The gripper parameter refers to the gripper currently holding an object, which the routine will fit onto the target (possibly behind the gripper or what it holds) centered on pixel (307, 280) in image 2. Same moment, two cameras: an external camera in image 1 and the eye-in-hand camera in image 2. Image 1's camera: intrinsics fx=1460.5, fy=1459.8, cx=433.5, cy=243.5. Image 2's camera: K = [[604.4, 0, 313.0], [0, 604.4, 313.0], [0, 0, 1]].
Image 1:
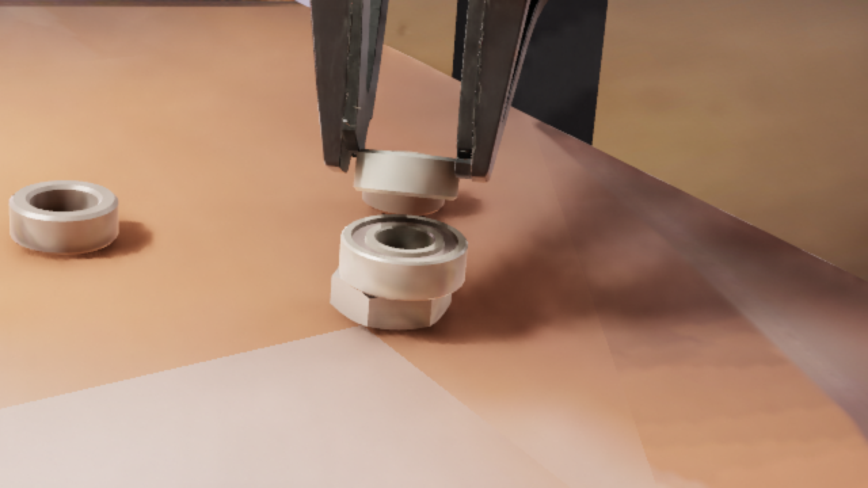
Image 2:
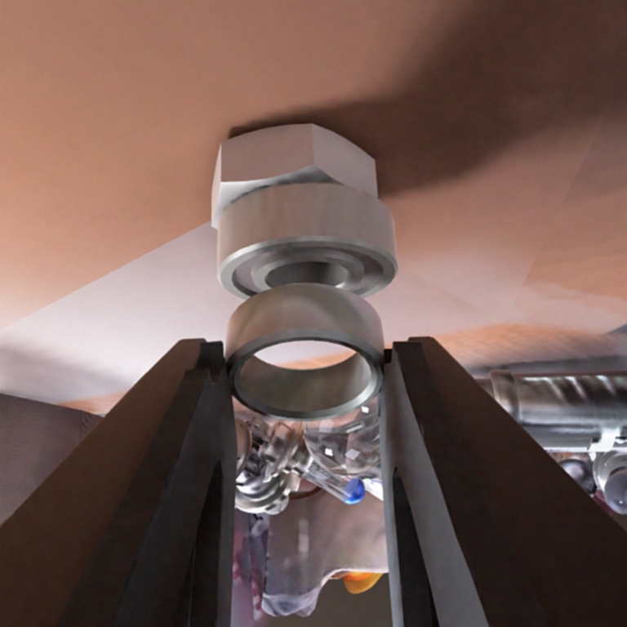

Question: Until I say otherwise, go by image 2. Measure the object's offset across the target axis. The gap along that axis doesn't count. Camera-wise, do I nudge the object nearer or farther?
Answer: farther
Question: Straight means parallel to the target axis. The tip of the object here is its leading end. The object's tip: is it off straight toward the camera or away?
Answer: Away, by 20.2°.
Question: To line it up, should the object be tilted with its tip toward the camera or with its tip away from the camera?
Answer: Tilt it 20.2° with its tip toward the camera.
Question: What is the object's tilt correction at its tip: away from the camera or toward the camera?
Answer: The tip needs 20.2° toward the camera.
